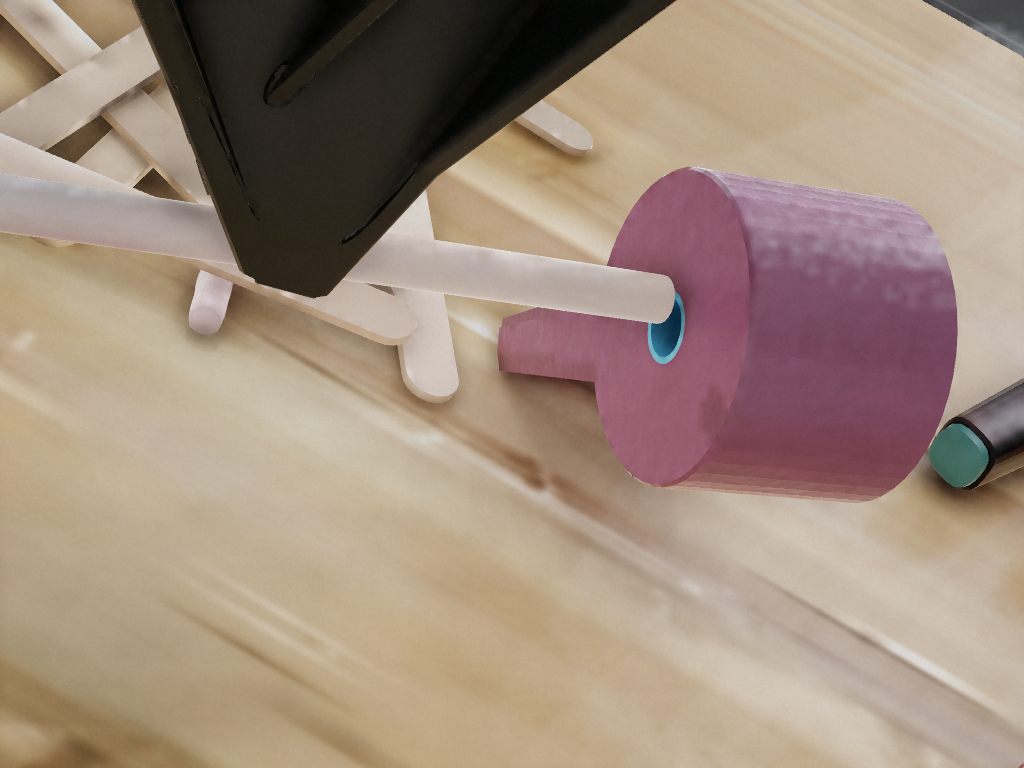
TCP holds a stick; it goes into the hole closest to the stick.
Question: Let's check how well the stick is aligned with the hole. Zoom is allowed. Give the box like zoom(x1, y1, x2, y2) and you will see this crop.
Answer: zoom(500, 110, 800, 410)
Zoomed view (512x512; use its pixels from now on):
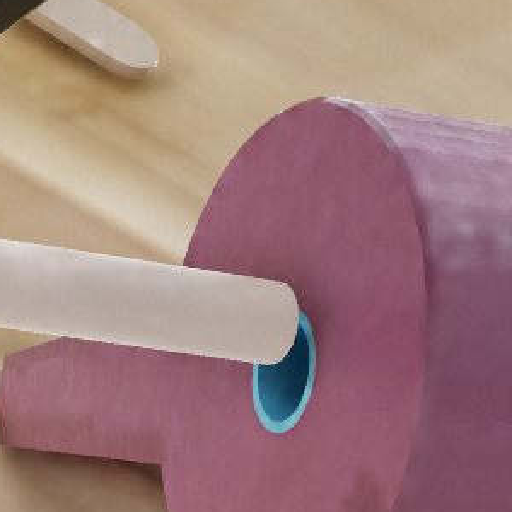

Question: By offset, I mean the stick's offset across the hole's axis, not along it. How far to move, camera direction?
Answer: 3.4 mm away from the camera.

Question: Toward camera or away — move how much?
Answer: 3.4 mm away from the camera.

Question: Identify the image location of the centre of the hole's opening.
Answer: (283, 369)

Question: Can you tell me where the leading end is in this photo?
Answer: (278, 323)

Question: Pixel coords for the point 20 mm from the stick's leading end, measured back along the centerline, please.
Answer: (67, 292)

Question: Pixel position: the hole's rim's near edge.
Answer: (308, 373)

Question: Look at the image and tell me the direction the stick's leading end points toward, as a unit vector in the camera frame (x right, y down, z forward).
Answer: [0.89, 0.11, 0.44]

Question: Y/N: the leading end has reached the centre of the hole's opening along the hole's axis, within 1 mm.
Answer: No

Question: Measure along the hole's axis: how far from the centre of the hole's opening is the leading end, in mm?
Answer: 2.9 mm

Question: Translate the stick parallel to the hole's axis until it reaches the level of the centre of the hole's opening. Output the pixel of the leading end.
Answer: (308, 327)
